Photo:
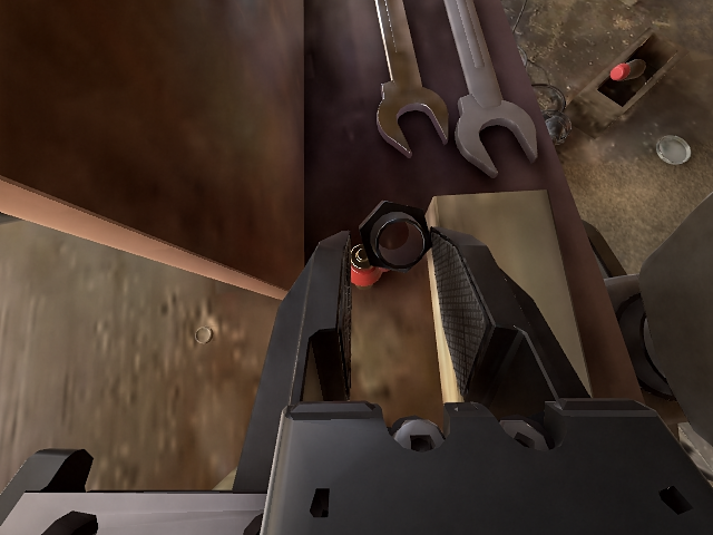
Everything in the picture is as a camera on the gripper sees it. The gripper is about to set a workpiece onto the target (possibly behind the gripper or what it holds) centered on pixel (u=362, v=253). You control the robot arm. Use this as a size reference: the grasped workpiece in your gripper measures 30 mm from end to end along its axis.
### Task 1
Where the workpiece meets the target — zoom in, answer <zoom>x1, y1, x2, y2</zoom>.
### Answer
<zoom>340, 150, 490, 300</zoom>
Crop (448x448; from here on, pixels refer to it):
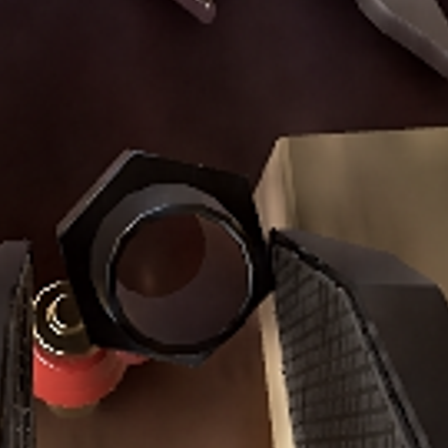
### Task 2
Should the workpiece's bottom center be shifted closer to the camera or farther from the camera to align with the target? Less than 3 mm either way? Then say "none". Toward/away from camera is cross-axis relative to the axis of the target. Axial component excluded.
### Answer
closer
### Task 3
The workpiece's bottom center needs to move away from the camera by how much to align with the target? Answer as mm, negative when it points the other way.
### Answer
-6.4
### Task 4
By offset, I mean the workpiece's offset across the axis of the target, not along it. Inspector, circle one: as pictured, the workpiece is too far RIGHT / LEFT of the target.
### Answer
Right
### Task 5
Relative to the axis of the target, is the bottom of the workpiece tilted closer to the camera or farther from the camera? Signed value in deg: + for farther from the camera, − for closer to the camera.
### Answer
26.5
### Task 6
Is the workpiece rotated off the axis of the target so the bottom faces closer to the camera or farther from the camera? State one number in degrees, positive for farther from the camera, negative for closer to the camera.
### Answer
26.5
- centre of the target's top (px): (68, 310)
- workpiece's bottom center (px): (154, 246)
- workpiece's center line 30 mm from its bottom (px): (182, 281)
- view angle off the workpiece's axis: 8.1°
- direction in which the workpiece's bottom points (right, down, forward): [0.02, -0.22, 0.98]
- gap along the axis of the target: 9.9 mm
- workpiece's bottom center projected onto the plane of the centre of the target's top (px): (149, 272)
